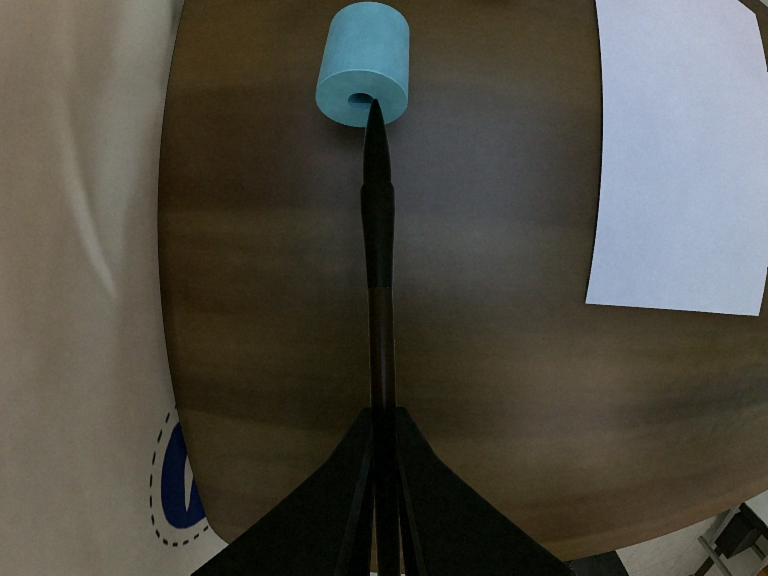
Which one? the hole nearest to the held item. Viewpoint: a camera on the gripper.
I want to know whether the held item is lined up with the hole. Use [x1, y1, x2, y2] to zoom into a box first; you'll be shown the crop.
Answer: [340, 40, 440, 140]
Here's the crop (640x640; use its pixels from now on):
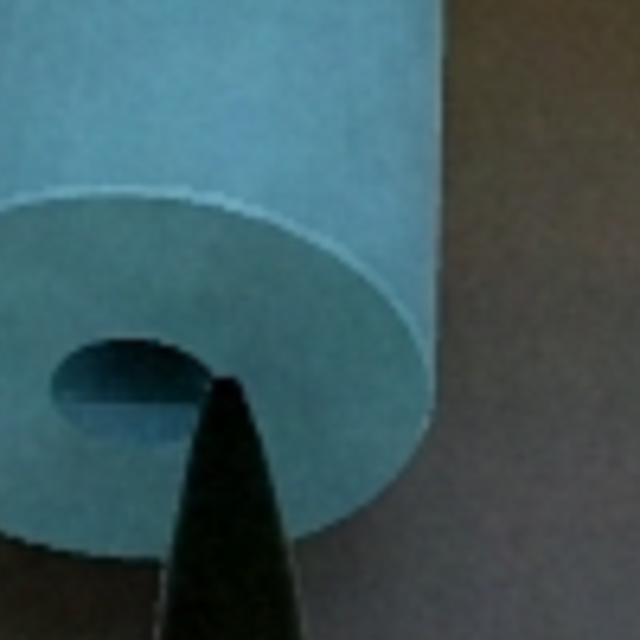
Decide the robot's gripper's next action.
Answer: Tilt the held item's tail end 5 deg to the left, pivoting on its leading end. Move the held item 5 mm to the left and 3 mm away from the viewer. Then slide it straight in.
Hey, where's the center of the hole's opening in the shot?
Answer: (134, 393)
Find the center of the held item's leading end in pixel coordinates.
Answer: (225, 378)
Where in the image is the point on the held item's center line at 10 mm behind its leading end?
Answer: (228, 508)
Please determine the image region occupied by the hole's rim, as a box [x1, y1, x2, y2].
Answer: [49, 338, 221, 445]
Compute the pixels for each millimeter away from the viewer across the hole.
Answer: 10.2
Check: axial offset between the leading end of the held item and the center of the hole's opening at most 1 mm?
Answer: Yes
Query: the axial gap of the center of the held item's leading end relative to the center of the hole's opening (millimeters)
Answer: 0
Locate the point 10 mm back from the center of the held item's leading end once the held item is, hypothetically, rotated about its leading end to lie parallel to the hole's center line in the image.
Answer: (213, 506)
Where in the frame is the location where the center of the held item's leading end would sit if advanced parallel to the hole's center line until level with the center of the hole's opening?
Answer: (225, 373)
